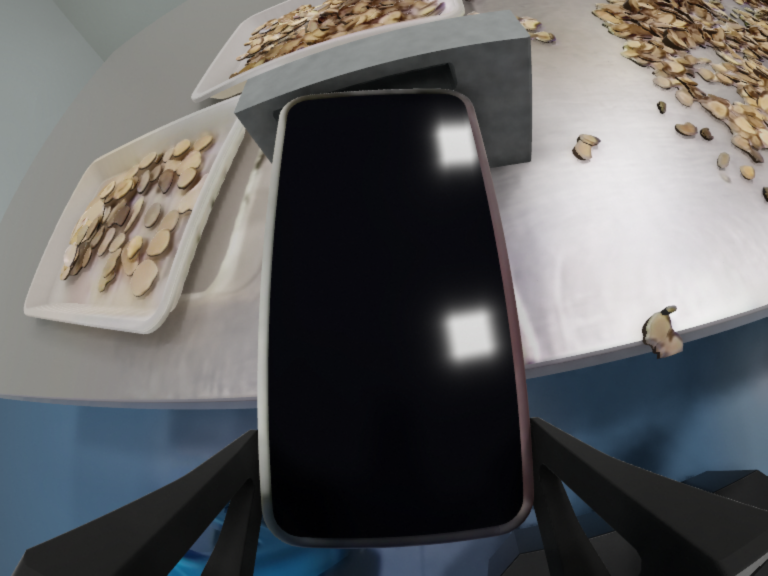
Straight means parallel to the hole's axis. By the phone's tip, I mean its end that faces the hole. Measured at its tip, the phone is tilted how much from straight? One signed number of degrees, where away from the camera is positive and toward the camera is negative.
-8°
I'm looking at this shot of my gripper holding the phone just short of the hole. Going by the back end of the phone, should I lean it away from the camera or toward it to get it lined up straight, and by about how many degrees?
Toward the camera, 8°
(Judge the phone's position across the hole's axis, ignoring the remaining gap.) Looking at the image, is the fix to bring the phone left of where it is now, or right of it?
The fix is to bring it left.
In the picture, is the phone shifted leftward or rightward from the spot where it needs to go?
It's shifted rightward.
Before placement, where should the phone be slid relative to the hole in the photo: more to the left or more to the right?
It should be slid more to the left.
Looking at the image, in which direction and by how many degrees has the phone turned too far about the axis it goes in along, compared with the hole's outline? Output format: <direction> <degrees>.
clockwise 15
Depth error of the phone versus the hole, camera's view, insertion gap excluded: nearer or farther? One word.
nearer
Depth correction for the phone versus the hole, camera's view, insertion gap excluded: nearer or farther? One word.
farther
